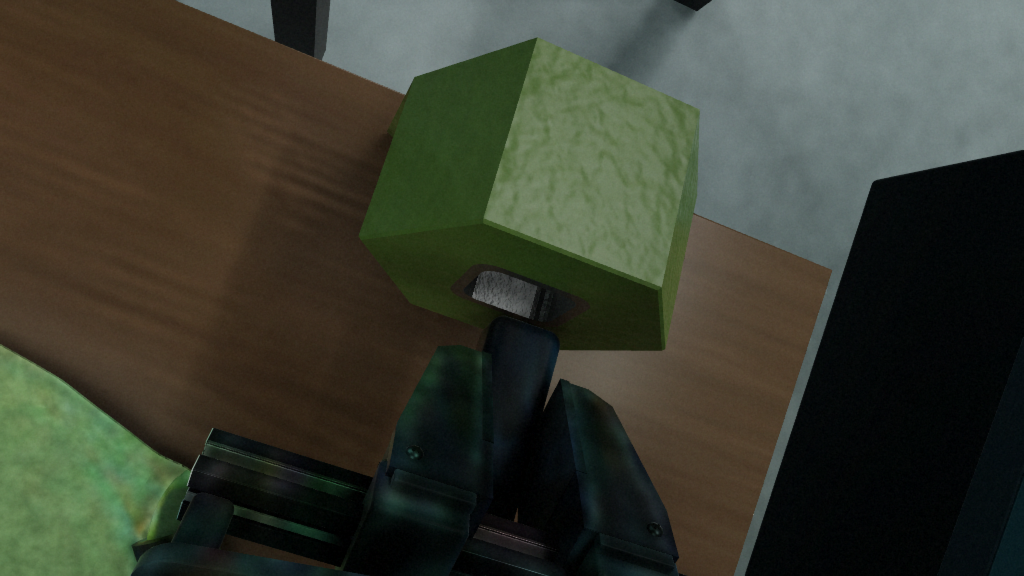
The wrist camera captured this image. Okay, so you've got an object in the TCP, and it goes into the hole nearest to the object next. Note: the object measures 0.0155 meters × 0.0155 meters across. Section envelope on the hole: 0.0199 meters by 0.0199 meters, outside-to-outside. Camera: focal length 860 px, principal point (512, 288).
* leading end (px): (522, 329)
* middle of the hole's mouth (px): (517, 297)
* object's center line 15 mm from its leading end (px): (503, 395)
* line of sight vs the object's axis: 73°
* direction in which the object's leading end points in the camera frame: [0.26, -0.91, 0.33]
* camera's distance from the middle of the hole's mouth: 17.3 cm
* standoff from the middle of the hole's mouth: 2 mm
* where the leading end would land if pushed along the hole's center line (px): (524, 319)
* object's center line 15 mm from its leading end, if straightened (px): (504, 395)
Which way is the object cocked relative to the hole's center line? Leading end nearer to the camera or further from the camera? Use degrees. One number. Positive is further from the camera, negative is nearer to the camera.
0
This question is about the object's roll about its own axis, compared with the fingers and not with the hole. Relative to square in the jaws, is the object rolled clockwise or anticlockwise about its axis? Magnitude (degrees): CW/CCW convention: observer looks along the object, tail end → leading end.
1° anticlockwise
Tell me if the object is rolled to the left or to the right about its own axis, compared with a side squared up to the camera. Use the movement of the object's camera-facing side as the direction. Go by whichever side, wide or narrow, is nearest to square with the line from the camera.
right
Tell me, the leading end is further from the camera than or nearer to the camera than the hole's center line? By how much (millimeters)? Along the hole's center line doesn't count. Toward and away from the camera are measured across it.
13 mm further
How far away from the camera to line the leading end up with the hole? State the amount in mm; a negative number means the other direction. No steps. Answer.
-13
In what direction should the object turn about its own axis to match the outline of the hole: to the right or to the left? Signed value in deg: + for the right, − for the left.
4
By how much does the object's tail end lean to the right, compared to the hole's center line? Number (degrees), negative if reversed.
-1
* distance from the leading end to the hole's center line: 13 mm
